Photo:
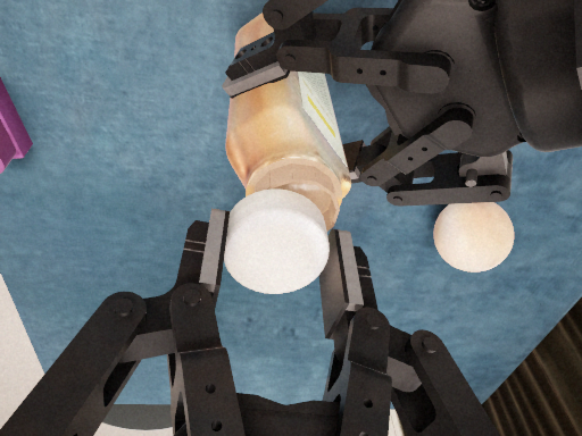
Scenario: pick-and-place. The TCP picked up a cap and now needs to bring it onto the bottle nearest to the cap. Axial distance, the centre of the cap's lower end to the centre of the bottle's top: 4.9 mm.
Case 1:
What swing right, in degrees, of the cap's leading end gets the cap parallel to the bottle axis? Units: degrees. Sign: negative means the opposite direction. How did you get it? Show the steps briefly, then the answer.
Leading end at (275, 231)
10 mm back along its center line: (276, 247)
If it were straight, that would be at (275, 249)
The difference has a component of 0.6 px right
At about 2.59 px/mm, that's 0.6 / 2.59 = 0.2 mm
Its tail end leans asin(0.2 / 10) = 1° that way, so its leading end points left
=> 1
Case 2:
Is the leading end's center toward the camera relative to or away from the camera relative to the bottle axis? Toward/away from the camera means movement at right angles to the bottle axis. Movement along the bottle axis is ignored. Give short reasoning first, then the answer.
Leading end at (275, 231), bottle at (295, 214)
Gap along the axis ≈ 4.9 mm
Pushed straight on, it lands at (274, 223)
Its miss has a component of 8.1 px away from the camera
Scale that way ≈ 1.8 px/mm
Offset = 8.1 / 1.8 = 4.5 mm
=> Away
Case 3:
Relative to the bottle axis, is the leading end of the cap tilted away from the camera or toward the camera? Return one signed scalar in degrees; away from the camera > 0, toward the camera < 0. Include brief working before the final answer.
Leading end at (275, 231)
10 mm back along its center line: (276, 247)
If it were straight, that would be at (275, 249)
The difference has a component of 2.5 px toward the camera
At about 1.79 px/mm, that's 2.5 / 1.79 = 1.4 mm
Its tail end leans asin(1.4 / 10) = 8° that way, so its leading end points away from the camera
=> 8
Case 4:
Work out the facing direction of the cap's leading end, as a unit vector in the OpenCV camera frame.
[-0.07, -0.56, 0.82]
